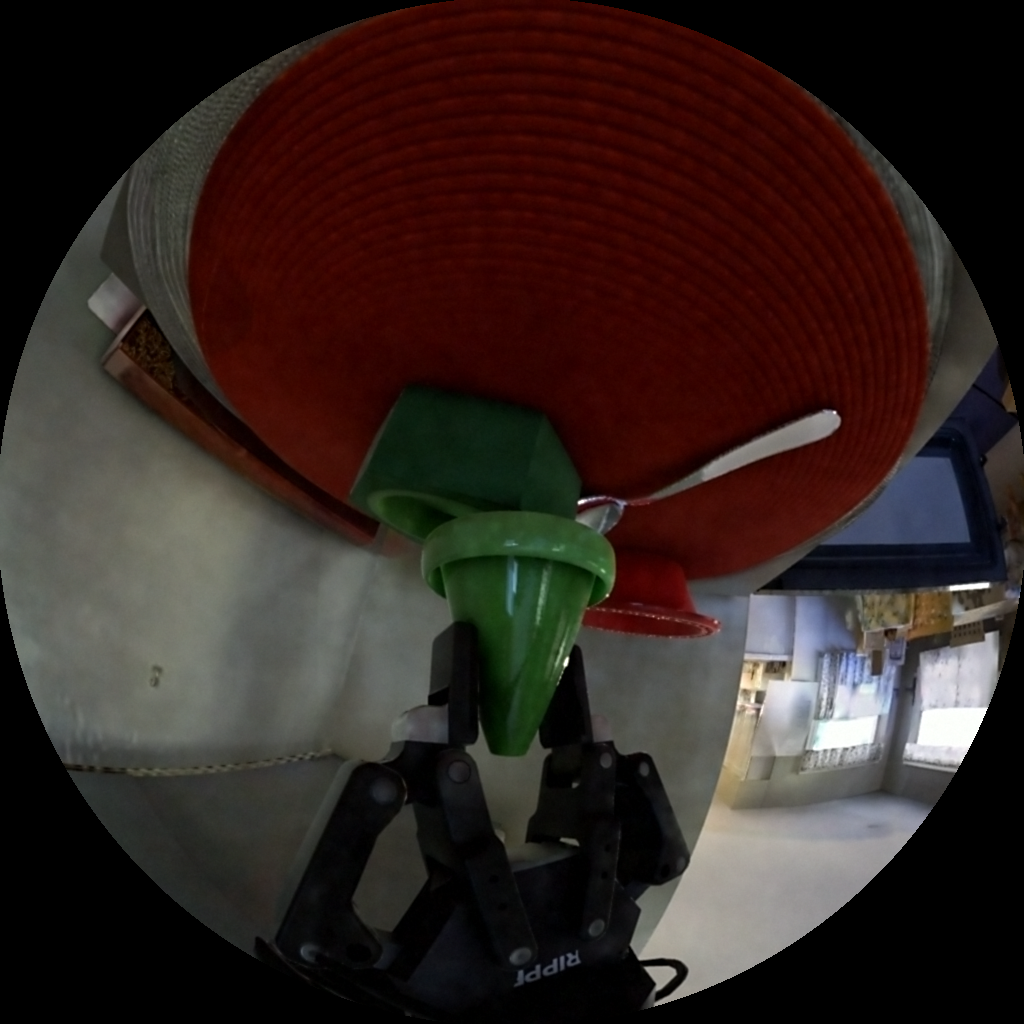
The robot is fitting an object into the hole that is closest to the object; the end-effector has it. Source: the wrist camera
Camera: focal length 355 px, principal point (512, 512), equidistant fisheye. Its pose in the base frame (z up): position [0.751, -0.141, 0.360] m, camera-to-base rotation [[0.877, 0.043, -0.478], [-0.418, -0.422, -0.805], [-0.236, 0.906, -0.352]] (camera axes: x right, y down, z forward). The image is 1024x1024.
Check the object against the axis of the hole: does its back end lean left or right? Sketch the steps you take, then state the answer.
Leading end at (518, 558)
50 mm back along its center line: (511, 696)
If it were straight, that would be at (485, 691)
The difference has a component of 22.4 px right
At about 2.94 px/mm, that's 22.4 / 2.94 = 7.6 mm
Its back end leans asin(7.6 / 50) = 9° that way, so its leading end points left
Answer: right
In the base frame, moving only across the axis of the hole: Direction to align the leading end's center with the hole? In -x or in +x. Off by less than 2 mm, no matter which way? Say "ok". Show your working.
Move right ≈ -29.8 mm, along [0.83, -0.56, 0.00]
Move away from the camera ≈ 29.5 mm, along [-0.56, -0.83, 0.00]
x: -29.8 × 0.83 + 29.5 × -0.56 = -41.3 mm
Answer: -x
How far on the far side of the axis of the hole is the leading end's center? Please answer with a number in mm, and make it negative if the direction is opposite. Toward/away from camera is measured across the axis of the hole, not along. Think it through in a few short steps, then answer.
Leading end at (518, 558), hole at (450, 531)
Gap along the axis ≈ 10.9 mm
Pushed straight in, it lands at (525, 531)
Its miss has a component of 20.0 px towards the camera
Scale that way ≈ 0.68 px/mm
Offset = 20.0 / 0.68 = 29.4 mm
Answer: -29.4
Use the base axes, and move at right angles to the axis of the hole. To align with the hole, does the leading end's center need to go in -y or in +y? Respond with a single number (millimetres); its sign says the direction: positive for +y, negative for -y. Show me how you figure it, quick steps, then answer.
Move right ≈ -29.8 mm, along [0.83, -0.56, 0.00]
Move away from the camera ≈ 29.5 mm, along [-0.56, -0.83, 0.00]
y: -29.8 × -0.56 + 29.5 × -0.83 = -7.8 mm
Answer: -7.8
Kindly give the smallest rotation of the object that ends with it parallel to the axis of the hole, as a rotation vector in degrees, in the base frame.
[5, -14, 0]
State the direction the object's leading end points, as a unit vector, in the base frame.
[-0.24, -0.08, -0.97]
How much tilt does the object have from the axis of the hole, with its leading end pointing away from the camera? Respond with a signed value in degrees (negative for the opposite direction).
12
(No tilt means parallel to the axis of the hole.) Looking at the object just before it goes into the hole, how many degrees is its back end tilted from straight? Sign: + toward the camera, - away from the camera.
+12°
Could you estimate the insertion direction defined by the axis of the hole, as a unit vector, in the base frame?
[0.00, 0.00, -1.00]
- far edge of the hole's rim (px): (451, 548)
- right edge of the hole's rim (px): (526, 552)
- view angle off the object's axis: 66°
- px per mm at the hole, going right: 2.2
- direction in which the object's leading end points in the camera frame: [0.05, -0.85, 0.52]
